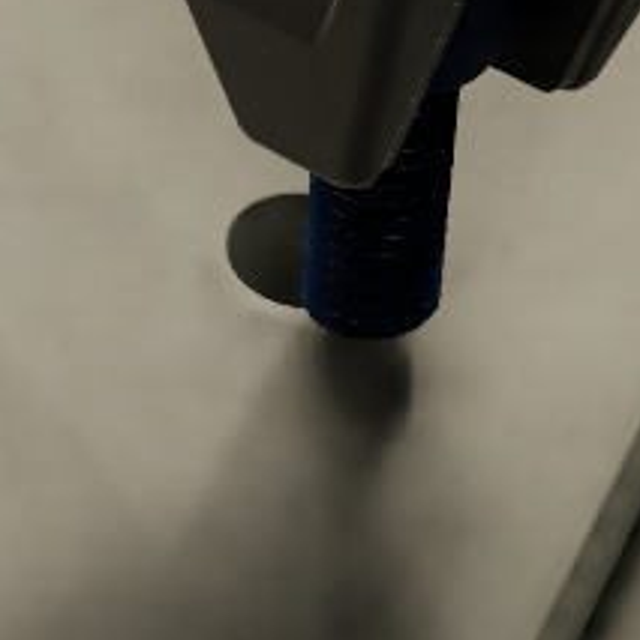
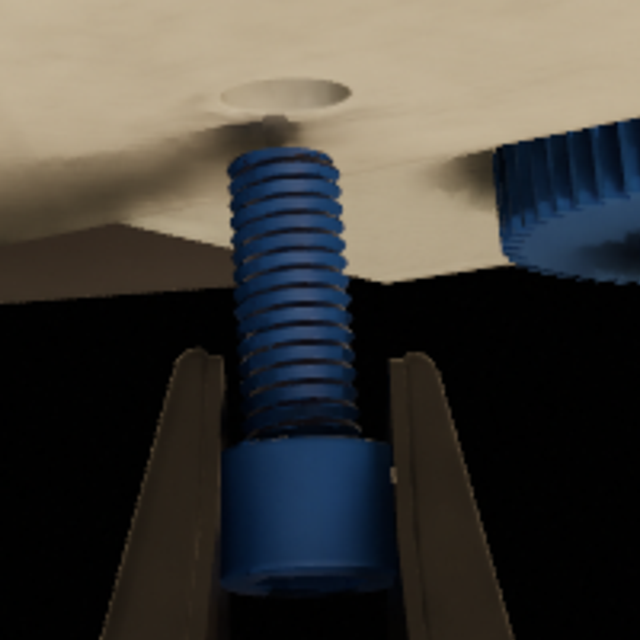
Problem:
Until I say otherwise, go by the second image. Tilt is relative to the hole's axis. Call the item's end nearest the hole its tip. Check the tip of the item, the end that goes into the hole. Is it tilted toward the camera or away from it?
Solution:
Away from it

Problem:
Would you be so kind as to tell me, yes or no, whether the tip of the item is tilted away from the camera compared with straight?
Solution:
Yes

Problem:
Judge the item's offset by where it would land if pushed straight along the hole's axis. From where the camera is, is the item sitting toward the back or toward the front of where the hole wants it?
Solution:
back

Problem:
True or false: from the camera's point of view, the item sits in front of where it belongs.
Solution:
False
